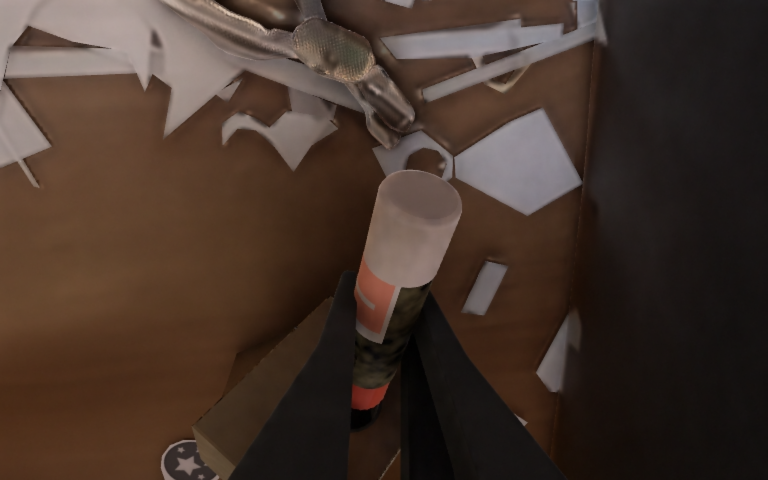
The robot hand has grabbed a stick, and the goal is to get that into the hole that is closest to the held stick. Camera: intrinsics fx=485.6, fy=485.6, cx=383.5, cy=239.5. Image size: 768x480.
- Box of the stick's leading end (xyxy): [334, 363, 385, 411]
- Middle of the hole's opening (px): [350, 399]
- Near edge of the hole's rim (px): [340, 427]
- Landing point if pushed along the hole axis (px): [354, 402]
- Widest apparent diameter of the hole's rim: 59 px
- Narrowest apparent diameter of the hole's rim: 56 px
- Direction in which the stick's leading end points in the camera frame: [-0.19, 0.70, 0.69]
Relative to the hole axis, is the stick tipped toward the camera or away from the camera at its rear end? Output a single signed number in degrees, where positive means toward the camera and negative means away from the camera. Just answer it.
-4
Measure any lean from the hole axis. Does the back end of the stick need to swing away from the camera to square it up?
No
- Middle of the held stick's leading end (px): [360, 386]
